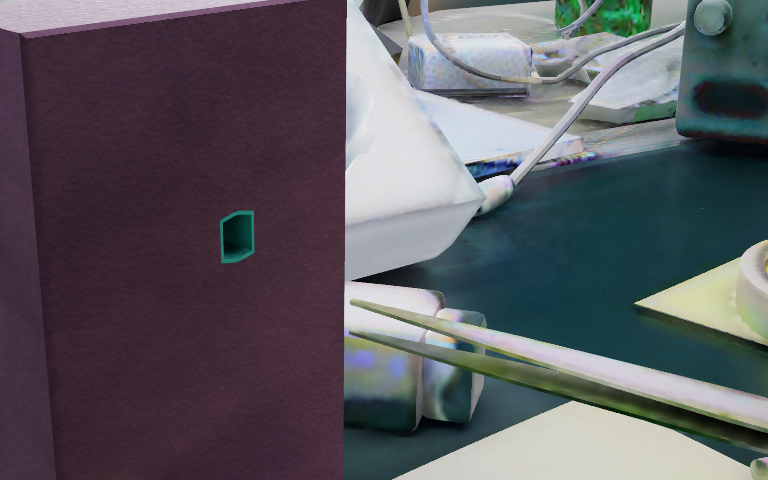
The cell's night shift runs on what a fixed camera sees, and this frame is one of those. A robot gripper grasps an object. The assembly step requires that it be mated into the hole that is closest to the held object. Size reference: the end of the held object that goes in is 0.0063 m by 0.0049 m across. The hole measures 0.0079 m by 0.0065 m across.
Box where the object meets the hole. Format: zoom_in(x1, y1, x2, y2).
zoom_in(150, 120, 510, 480)
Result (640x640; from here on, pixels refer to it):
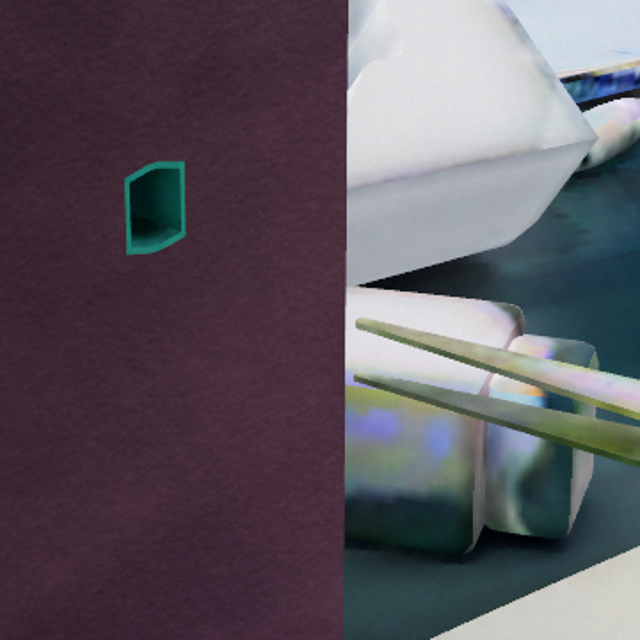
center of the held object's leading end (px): (356, 348)
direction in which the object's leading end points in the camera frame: [-0.89, -0.20, 0.42]

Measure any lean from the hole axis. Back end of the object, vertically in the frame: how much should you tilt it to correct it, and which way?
6°, down

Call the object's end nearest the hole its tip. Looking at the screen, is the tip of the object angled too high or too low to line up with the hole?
Too low
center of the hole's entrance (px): (155, 207)
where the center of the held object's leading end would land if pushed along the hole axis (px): (175, 277)

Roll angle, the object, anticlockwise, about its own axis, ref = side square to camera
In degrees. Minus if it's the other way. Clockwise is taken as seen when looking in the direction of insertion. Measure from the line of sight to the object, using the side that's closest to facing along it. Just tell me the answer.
27

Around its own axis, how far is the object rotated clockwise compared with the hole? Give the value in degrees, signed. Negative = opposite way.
0

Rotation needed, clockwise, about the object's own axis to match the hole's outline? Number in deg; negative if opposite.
0

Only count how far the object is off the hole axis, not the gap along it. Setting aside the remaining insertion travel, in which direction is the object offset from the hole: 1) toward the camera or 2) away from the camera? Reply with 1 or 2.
2

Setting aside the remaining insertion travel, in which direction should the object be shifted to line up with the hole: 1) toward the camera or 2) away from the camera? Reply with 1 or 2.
1
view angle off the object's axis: 65 deg

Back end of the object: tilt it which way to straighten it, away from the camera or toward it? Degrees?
Toward the camera, 14°

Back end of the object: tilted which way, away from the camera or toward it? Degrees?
Away from the camera, 14°
